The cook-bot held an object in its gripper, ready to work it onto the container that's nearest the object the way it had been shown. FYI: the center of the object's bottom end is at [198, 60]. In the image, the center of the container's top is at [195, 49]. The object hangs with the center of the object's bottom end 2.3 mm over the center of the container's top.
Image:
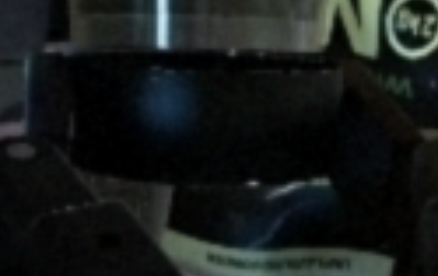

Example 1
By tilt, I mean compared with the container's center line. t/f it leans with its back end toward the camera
false

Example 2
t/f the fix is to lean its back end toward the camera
true

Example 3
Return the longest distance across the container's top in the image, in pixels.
252 px

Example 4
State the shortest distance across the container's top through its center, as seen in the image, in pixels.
3 px

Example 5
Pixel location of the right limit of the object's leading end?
[340, 66]

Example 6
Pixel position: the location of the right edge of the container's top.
[323, 52]

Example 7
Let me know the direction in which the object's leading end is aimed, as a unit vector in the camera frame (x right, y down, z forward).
[0.03, -1.00, -0.05]

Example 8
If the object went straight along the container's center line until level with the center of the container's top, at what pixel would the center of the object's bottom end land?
[198, 49]

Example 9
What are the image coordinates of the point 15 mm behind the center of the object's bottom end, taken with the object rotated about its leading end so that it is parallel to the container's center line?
[196, 137]
